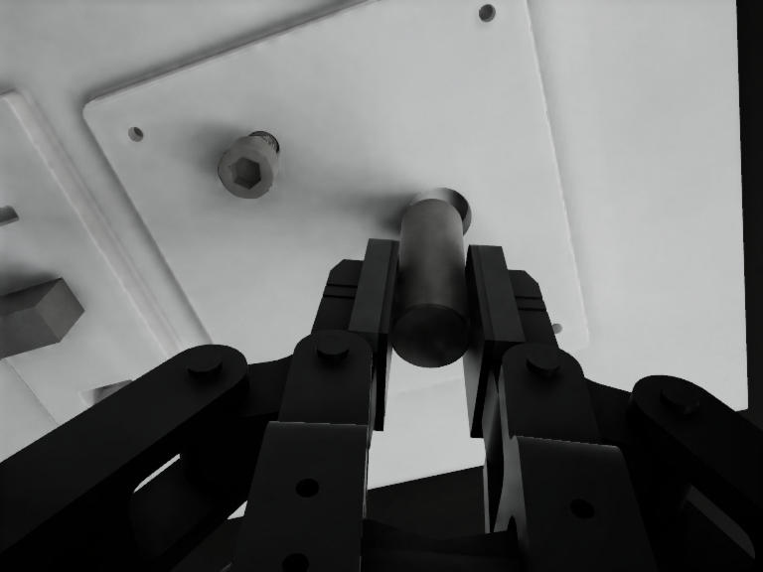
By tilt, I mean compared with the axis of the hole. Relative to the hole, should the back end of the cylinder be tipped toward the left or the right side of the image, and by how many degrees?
Toward the right side, 4 degrees

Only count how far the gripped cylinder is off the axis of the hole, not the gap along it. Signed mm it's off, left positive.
2 mm

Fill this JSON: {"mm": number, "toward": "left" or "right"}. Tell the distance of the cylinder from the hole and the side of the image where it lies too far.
{"mm": 2, "toward": "left"}

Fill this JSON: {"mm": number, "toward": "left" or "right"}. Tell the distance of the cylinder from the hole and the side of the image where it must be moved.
{"mm": 2, "toward": "right"}
